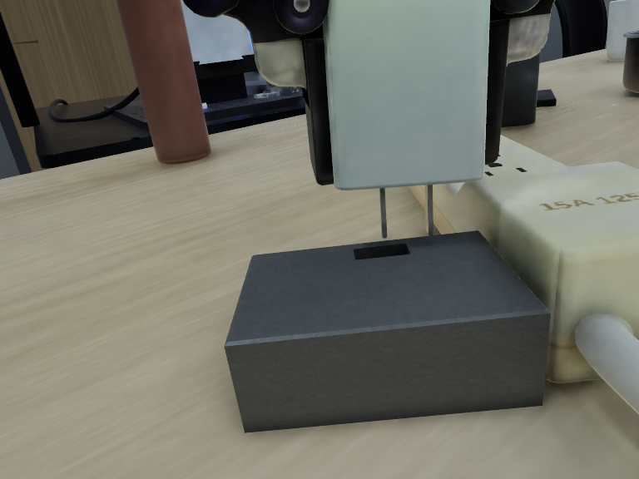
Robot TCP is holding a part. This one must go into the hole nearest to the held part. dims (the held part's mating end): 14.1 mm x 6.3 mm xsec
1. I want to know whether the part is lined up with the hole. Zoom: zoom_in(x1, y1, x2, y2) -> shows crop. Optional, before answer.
zoom_in(280, 0, 570, 290)
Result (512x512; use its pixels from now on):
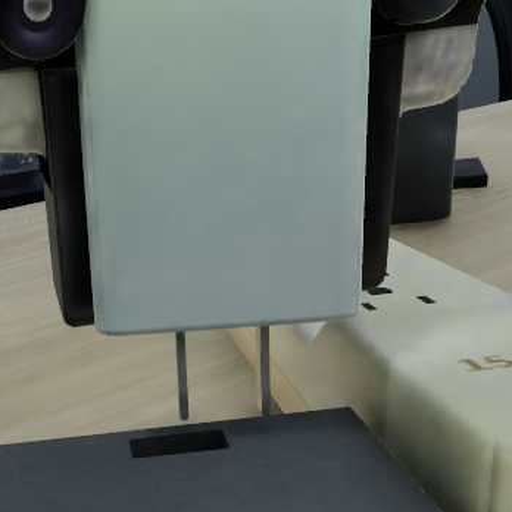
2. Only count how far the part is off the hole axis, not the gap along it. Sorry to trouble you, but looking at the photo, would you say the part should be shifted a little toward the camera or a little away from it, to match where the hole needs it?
toward
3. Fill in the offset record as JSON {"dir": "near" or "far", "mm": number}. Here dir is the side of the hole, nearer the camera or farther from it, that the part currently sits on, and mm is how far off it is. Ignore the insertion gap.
{"dir": "far", "mm": 4}
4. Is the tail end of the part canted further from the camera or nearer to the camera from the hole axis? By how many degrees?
further, 5 degrees
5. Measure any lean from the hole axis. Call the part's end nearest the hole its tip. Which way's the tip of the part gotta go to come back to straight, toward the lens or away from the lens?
Away
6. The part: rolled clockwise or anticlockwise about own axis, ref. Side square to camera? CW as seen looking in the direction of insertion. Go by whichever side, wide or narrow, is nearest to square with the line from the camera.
anticlockwise
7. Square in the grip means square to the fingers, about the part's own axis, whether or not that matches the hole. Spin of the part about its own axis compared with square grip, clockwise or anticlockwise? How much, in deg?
clockwise, 12 degrees
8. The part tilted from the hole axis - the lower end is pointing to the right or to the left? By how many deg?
0 degrees
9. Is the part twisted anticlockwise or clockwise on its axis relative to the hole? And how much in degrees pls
clockwise, 6 degrees
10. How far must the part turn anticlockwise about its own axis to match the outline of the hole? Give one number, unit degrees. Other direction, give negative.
6
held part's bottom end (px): (223, 413)
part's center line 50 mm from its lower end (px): (209, 77)
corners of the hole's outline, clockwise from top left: (128, 439), (222, 429), (230, 448), (132, 458)
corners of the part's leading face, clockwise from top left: (178, 410), (265, 404), (270, 416), (179, 421)
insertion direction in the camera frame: [0.12, 0.92, 0.39]
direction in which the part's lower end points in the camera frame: [0.10, 0.95, 0.30]
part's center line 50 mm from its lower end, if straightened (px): (207, 76)
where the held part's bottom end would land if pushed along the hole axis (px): (224, 430)
